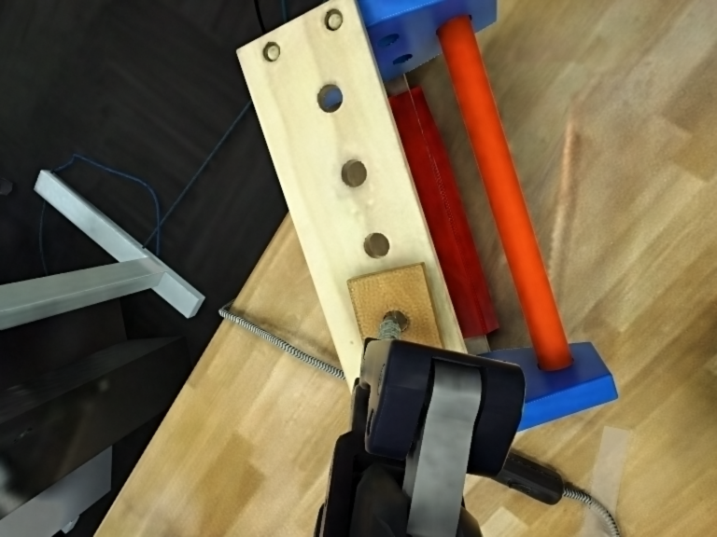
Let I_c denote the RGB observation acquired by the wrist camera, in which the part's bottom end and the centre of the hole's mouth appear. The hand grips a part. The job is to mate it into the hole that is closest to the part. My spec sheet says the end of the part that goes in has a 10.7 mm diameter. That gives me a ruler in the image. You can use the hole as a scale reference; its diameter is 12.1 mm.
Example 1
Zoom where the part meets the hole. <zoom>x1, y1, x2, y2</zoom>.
<zoom>360, 270, 460, 370</zoom>
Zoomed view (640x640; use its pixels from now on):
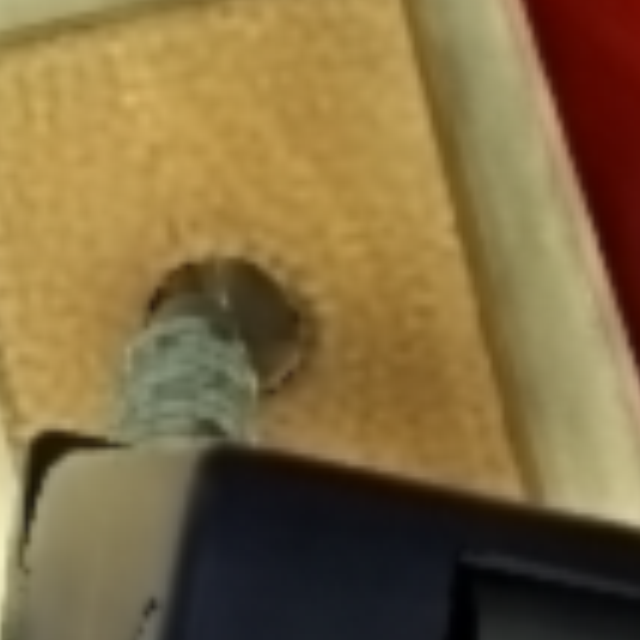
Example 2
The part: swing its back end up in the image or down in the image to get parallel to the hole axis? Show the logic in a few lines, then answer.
Leading end at (193, 330)
10 mm back along its center line: (185, 394)
If it were straight, that would be at (164, 366)
The difference has a component of 27.9 px down in the image
At about 12.41 px/mm, that's 27.9 / 12.41 = 2.2 mm
Its back end leans asin(2.2 / 10) = 13° that way, so its leading end points up in the image
So: Up
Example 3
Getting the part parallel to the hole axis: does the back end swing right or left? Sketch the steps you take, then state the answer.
Leading end at (193, 330)
10 mm back along its center line: (185, 394)
If it were straight, that would be at (164, 366)
The difference has a component of 20.7 px right
At about 12.65 px/mm, that's 20.7 / 12.65 = 1.6 mm
Its back end leans asin(1.6 / 10) = 9° that way, so its leading end points left
So: Left
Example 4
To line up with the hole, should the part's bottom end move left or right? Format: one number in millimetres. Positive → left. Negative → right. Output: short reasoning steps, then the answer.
Leading end at (193, 330), hole at (223, 332)
Gap along the axis ≈ 2.4 mm
Pushed straight in, it lands at (200, 321)
Its miss has a component of 23.2 px left
Scale that way ≈ 12.07 px/mm
Offset = 23.2 / 12.07 = 1.9 mm
So: -1.9
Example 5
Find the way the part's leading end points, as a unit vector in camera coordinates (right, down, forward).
[0.13, -0.39, 0.91]
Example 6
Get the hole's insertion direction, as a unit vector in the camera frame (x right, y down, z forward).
[0.29, -0.17, 0.94]
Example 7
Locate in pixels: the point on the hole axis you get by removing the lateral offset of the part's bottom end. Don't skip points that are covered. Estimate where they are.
(216, 341)
